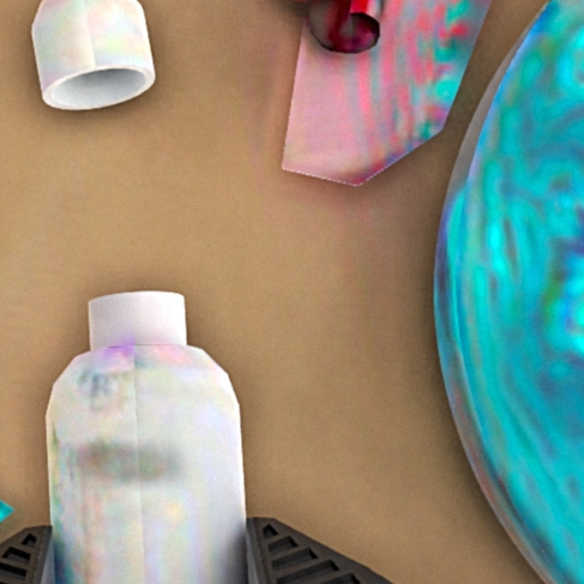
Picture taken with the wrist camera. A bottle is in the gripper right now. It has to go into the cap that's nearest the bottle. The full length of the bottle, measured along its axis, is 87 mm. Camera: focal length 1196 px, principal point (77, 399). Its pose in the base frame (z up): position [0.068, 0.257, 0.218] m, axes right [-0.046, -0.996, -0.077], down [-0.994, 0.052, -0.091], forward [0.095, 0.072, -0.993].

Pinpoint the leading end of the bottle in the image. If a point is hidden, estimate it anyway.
(135, 300)
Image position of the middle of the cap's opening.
(98, 87)
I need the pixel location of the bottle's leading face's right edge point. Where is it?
(183, 297)
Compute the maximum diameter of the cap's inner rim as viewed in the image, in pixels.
96 px
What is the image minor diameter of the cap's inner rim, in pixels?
34 px
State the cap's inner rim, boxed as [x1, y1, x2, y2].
[51, 68, 146, 106]
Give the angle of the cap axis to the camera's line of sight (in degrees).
70°
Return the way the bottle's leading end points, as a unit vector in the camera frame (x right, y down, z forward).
[-0.05, -0.99, 0.10]
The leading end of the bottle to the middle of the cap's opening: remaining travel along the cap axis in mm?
39.9 mm
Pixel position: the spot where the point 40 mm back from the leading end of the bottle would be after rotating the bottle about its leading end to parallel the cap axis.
(178, 545)
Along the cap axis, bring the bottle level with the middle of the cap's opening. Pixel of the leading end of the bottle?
(94, 67)
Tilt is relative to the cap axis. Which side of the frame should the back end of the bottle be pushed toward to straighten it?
Right
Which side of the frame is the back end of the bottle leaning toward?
Left
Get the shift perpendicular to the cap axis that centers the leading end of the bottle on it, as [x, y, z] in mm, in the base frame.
[0.0, -0.1, -9.8]
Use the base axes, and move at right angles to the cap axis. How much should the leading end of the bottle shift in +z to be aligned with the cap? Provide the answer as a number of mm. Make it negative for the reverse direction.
-9.8
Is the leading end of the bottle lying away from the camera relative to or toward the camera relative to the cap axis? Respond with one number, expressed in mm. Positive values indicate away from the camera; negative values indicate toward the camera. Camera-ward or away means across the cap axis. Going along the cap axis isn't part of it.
-9.8
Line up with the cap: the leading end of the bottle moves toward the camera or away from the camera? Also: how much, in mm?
Away, 9.8 mm
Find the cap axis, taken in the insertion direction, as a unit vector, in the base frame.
[0.99, 0.12, 0.00]
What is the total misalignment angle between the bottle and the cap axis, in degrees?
7°
